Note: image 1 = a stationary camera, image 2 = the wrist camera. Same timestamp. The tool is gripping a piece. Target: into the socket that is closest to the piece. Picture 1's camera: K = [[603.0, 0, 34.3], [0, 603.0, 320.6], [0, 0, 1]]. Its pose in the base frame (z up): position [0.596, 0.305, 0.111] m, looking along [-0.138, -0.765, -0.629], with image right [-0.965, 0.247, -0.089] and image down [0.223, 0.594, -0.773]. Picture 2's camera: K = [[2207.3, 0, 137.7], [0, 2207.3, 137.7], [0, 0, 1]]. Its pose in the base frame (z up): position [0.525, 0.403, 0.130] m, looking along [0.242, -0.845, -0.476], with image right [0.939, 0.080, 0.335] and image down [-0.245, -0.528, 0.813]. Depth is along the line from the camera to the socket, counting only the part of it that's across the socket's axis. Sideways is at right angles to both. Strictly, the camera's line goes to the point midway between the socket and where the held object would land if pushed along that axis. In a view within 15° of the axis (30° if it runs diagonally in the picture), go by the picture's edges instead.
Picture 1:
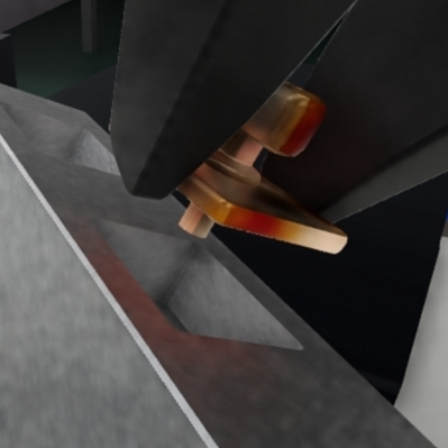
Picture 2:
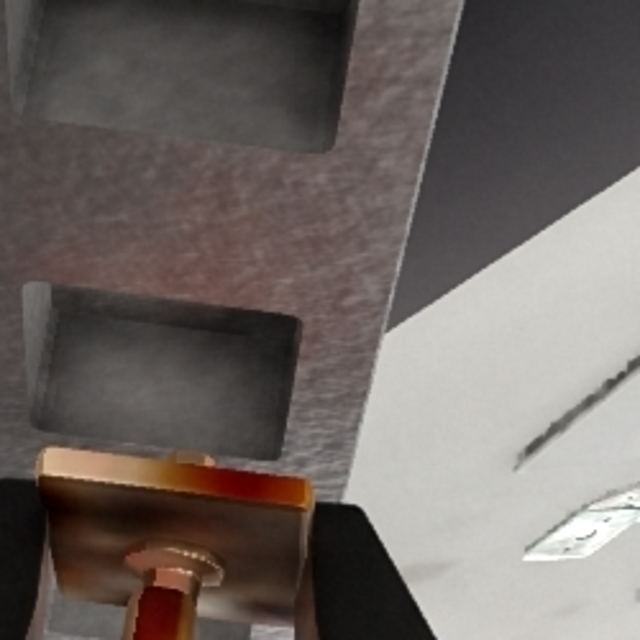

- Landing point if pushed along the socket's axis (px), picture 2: (200, 386)
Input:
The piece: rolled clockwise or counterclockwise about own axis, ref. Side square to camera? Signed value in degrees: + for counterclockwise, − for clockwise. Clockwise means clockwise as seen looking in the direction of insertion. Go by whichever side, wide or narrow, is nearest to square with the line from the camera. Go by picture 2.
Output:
4.8
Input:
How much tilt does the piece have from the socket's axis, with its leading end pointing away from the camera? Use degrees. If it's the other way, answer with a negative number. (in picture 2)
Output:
-0.5
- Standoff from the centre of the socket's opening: 6.3 mm
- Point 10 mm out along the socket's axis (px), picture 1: (230, 212)
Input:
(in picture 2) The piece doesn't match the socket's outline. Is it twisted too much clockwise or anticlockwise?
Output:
anticlockwise
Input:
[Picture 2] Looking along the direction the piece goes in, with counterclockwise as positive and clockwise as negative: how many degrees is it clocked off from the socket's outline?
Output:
3.3°
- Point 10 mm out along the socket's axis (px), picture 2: (140, 494)
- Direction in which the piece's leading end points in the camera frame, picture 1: [-0.38, 0.79, 0.48]
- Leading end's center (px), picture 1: (192, 229)
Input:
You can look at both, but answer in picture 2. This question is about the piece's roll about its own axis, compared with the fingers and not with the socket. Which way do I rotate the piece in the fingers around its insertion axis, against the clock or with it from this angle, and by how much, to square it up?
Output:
With the clock, 4.3°
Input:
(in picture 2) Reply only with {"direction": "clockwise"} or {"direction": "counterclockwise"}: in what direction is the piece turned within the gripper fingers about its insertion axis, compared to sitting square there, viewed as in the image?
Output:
{"direction": "counterclockwise"}
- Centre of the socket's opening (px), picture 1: (190, 279)
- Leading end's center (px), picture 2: (190, 460)
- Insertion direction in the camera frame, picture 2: [0.14, -0.83, 0.53]
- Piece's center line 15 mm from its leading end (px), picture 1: (259, 113)
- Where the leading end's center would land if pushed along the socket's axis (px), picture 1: (167, 272)
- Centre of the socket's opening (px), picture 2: (158, 377)
